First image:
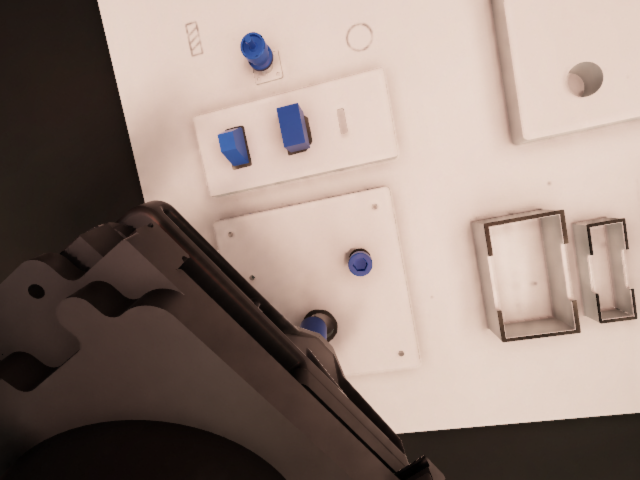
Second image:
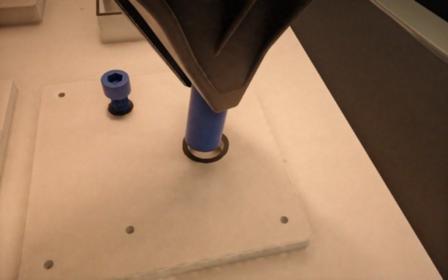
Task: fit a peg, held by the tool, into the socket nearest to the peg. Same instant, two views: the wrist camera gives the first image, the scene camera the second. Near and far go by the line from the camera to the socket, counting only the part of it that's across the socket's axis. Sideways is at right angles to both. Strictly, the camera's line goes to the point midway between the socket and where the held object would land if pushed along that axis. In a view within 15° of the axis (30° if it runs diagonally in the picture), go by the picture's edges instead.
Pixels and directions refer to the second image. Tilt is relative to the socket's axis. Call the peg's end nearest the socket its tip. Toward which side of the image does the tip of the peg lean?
Left

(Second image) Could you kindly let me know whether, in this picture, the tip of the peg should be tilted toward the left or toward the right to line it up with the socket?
The tip should be tilted toward the right.

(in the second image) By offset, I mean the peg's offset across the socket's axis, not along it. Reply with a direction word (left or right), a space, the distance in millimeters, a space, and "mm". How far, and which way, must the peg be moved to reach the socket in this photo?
right 1.5 mm

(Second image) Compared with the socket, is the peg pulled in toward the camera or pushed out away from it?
Pulled in

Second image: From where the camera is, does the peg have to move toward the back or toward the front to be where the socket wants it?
back

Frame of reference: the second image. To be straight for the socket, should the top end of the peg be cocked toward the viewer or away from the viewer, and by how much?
Toward the viewer, 6°

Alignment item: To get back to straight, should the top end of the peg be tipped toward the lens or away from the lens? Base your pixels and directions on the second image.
The top end should be tipped 6° toward the lens.

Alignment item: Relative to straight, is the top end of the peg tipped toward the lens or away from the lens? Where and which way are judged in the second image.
The top end is tipped 6° away from the lens.
